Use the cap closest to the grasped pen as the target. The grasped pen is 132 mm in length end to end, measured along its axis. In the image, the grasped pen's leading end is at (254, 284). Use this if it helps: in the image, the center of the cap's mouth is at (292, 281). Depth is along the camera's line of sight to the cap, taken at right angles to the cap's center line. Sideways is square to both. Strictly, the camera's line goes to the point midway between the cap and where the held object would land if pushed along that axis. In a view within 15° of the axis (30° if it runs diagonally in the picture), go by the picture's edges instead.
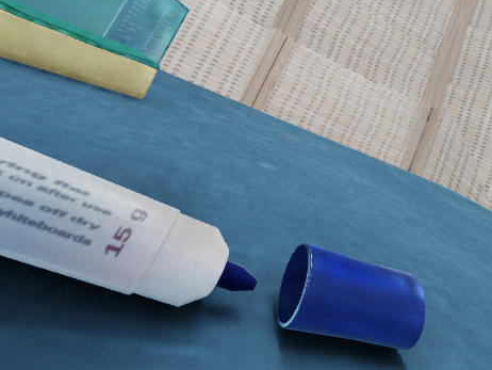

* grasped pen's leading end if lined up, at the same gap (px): (259, 273)
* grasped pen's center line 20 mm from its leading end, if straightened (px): (151, 260)
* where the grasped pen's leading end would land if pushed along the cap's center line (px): (287, 292)
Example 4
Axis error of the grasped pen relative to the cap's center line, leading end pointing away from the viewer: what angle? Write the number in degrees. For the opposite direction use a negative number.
3
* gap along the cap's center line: 7.5 mm
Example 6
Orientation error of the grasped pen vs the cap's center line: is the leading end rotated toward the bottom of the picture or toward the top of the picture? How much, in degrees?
5° down
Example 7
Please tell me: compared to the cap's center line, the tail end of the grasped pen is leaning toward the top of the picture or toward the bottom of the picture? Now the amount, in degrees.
5° up
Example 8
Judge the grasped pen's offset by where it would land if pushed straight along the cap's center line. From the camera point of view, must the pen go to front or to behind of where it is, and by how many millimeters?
To front, 1.3 mm
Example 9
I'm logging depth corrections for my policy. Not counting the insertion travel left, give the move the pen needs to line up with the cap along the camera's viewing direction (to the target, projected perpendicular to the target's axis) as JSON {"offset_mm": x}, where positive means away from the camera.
{"offset_mm": -1.3}
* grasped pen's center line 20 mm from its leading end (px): (157, 249)
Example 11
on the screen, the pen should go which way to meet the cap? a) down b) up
b
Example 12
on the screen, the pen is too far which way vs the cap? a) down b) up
a
